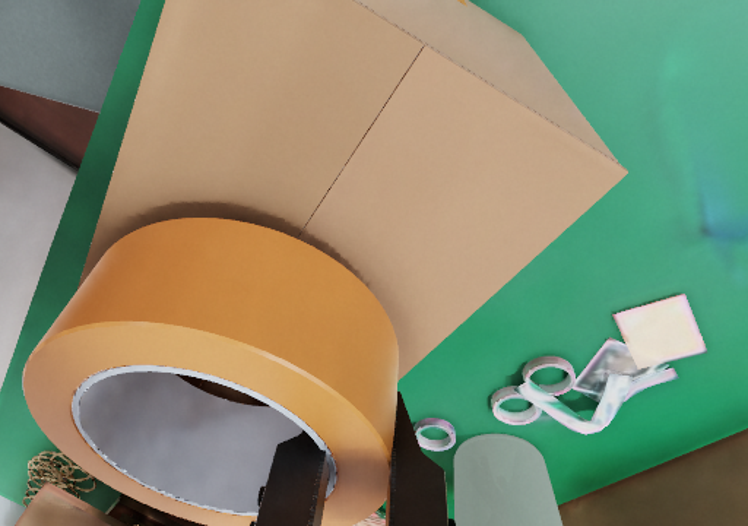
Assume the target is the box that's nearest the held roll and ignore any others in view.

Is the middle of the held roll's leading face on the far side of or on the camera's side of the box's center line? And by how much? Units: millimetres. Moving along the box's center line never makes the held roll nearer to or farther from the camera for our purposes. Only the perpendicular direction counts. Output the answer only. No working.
0.5 mm to the far side
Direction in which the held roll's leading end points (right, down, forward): [0.21, -0.65, 0.73]
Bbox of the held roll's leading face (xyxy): [92, 215, 398, 430]
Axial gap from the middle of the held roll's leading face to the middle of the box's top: 8.4 mm

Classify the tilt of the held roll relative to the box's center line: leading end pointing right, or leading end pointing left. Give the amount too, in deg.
2.0 degrees left

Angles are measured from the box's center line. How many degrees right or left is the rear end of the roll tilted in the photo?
2.0° right.

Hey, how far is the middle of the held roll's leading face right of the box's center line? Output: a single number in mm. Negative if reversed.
2.3

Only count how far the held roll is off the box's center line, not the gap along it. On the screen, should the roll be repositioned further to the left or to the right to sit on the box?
It should be repositioned further to the left.
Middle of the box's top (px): (240, 324)

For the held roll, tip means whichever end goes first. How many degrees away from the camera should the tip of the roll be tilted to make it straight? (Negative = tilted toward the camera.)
4.8°

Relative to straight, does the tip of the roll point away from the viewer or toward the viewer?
toward
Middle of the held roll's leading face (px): (239, 343)
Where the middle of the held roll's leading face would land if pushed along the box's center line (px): (245, 327)
